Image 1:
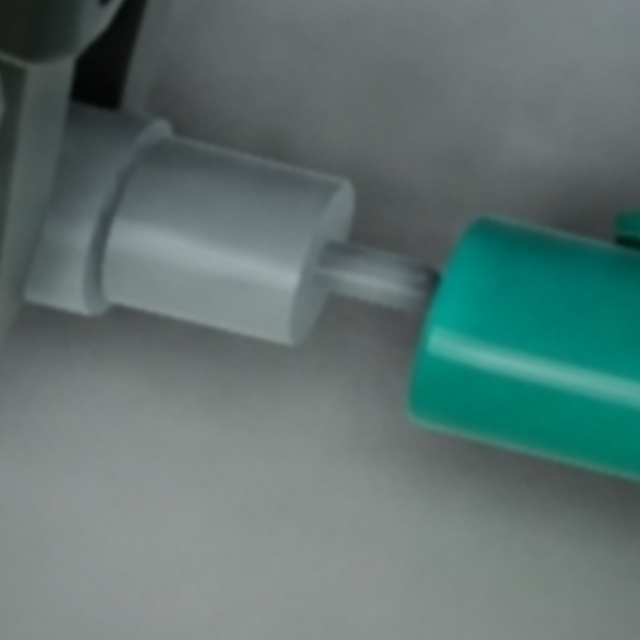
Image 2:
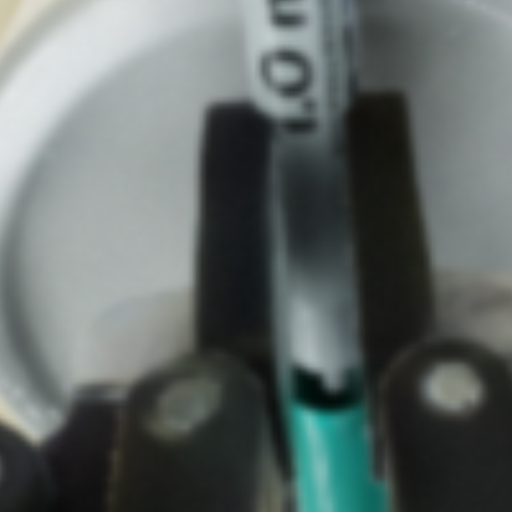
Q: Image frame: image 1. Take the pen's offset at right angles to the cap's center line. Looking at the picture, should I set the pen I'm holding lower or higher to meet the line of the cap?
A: lower
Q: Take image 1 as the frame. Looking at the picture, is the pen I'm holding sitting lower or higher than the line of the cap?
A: higher
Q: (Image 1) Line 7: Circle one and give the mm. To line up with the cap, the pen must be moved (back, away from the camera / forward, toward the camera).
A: Back, away from the camera, 1 mm
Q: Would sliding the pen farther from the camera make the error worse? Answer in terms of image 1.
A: No
